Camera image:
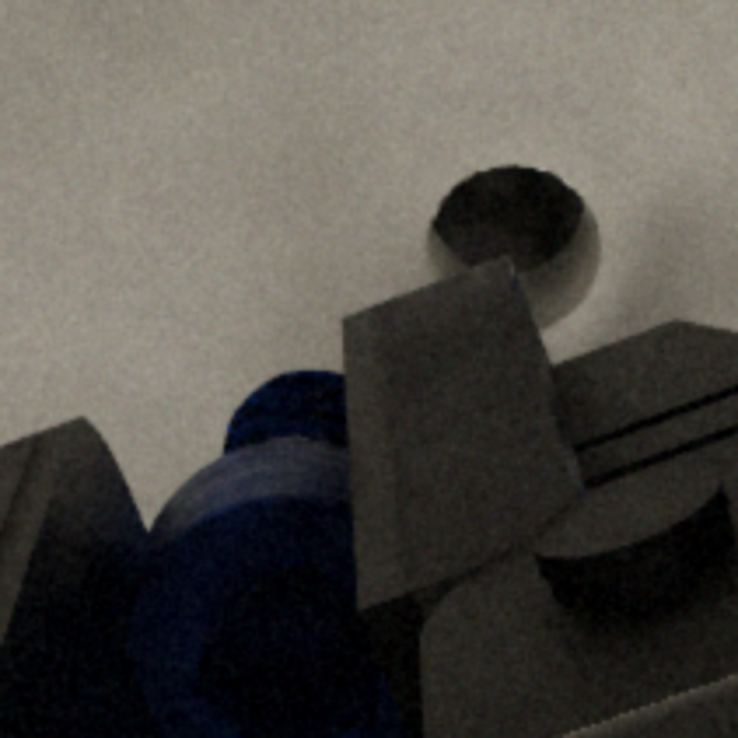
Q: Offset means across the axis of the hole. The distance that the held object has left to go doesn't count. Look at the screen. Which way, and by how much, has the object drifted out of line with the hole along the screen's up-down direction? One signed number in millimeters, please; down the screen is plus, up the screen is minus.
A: +1.2 mm
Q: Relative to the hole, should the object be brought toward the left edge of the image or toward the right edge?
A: It should be brought toward the right edge.
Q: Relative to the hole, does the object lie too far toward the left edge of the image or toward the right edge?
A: It lies too far toward the left edge.
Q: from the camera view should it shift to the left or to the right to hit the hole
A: to the right
